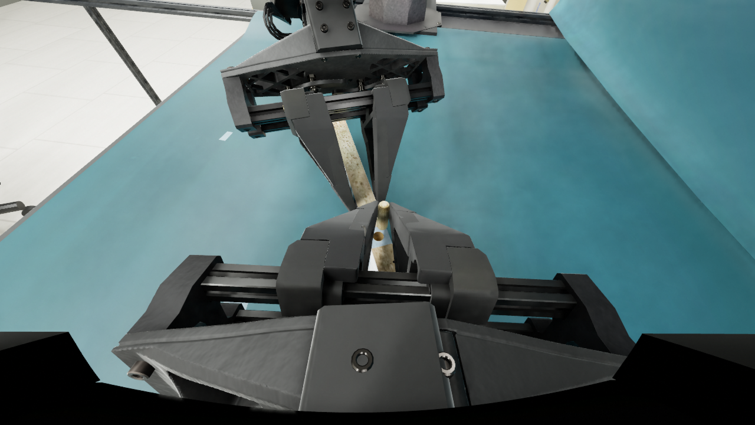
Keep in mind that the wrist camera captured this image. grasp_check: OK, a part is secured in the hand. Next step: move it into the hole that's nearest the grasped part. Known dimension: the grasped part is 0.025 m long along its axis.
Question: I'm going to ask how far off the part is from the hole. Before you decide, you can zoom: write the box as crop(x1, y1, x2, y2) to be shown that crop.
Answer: crop(330, 190, 430, 290)
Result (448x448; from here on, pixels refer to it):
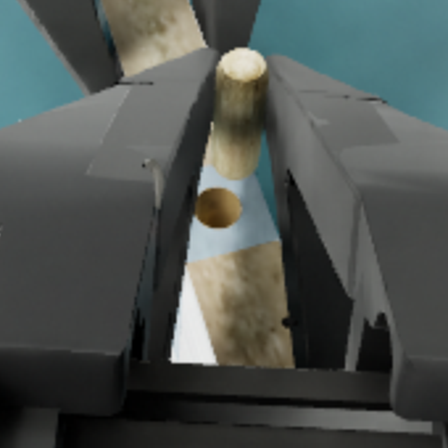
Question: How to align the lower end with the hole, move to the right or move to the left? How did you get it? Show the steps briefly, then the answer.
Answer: Lower end at [234, 164], hole at [217, 207]
Gap along the axis ≈ 5.6 mm
Pushed straight in, it lands at [232, 182]
Its miss has a component of 12.5 px to the right
Scale that way ≈ 5.94 px/mm
Offset = 12.5 / 5.94 = 2.1 mm
Answer: left
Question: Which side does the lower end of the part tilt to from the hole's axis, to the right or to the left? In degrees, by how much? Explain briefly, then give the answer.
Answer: Lower end at [234, 164]
20 mm back along its center line: [241, 85]
If it were straight, that would be at [240, 92]
The difference has a component of 0.3 px to the right
At about 6.61 px/mm, that's 0.3 / 6.61 = 0.0 mm
Its upper end leans asin(0.0 / 20) = 0° that way
Answer: 0 deg
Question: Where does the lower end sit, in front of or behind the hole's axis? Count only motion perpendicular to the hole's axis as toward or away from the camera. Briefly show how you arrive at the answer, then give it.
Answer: Lower end at [234, 164], hole at [217, 207]
Gap along the axis ≈ 5.6 mm
Pushed straight in, it lands at [232, 182]
Its miss has a component of 26.4 px away from the viewer
Scale that way ≈ 5.12 px/mm
Offset = 26.4 / 5.12 = 5.2 mm
Answer: behind
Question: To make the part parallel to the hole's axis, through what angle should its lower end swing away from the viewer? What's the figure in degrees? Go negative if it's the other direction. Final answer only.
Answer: 4
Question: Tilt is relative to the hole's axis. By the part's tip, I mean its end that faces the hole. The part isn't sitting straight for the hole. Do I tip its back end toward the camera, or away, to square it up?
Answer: Toward
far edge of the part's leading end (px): [235, 145]
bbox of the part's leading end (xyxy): [210, 145, 257, 184]
